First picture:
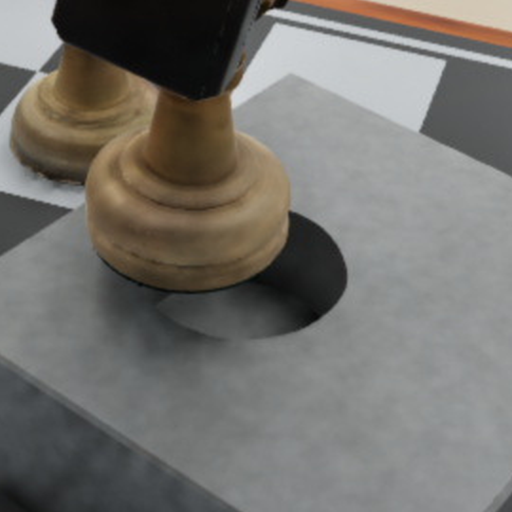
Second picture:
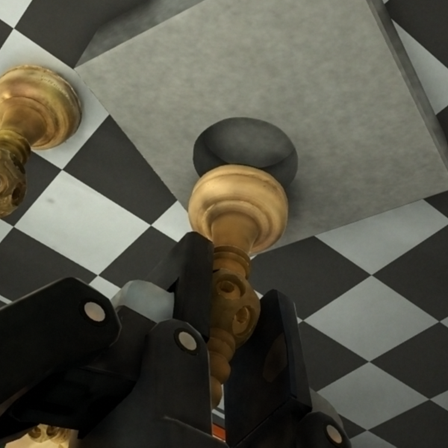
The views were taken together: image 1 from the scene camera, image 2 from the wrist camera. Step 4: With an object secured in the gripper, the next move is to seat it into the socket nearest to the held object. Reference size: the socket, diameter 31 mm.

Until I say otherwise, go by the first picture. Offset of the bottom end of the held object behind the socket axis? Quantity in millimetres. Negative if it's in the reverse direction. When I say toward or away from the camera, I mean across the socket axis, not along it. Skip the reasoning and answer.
-2.7

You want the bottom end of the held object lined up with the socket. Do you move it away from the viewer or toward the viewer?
away

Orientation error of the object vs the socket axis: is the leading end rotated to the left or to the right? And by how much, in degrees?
left, 1°

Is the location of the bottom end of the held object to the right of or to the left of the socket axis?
left
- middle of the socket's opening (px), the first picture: (240, 265)
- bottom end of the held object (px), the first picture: (186, 229)
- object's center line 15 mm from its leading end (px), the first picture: (191, 141)
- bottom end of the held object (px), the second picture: (240, 200)
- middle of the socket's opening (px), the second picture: (244, 161)
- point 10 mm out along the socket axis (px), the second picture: (241, 182)
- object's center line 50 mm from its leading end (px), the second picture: (218, 339)
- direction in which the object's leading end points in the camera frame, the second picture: [0.10, -0.59, 0.80]
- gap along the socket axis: 8.1 mm
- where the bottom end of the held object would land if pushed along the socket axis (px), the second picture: (242, 183)
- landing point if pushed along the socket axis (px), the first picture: (184, 273)
